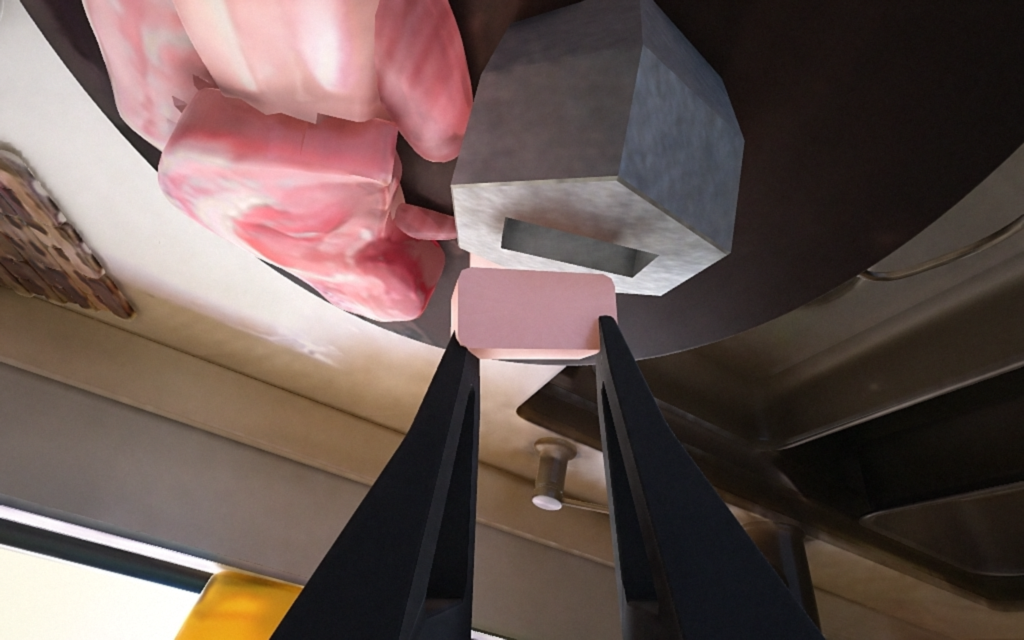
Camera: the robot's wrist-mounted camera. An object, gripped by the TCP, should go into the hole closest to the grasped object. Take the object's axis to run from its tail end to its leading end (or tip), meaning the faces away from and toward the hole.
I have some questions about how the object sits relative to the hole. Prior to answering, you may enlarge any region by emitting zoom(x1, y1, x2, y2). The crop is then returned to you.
zoom(350, 70, 770, 490)
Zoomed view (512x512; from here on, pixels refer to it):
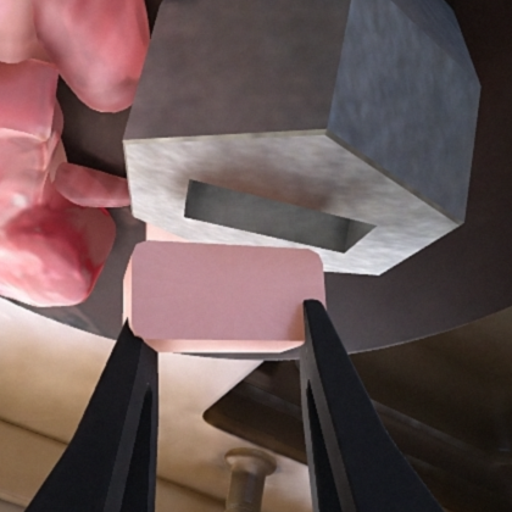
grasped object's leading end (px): (217, 259)
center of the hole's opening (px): (272, 220)
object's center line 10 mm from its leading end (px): (219, 304)
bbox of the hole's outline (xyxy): [183, 179, 378, 255]
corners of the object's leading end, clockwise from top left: (134, 239), (320, 248), (283, 274), (125, 268)
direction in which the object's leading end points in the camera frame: [-0.02, -0.98, 0.20]
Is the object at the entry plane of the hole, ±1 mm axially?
no
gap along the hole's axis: 12 mm
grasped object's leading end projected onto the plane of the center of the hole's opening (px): (229, 207)
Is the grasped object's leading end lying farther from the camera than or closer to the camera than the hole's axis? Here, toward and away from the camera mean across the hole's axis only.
closer
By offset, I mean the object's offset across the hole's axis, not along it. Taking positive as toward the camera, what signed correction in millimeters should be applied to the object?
-2 mm
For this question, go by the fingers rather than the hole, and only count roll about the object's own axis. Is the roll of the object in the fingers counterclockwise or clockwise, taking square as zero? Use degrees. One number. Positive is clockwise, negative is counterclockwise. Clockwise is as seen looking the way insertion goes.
17
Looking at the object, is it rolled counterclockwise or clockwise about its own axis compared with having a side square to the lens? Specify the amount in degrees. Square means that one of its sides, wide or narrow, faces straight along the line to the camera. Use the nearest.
15° clockwise
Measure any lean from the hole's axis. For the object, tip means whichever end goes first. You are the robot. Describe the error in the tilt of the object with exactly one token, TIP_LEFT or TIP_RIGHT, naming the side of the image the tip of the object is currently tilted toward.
TIP_LEFT
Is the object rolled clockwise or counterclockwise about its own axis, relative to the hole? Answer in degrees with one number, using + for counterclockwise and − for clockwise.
-8
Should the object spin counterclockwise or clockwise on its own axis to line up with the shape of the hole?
counterclockwise
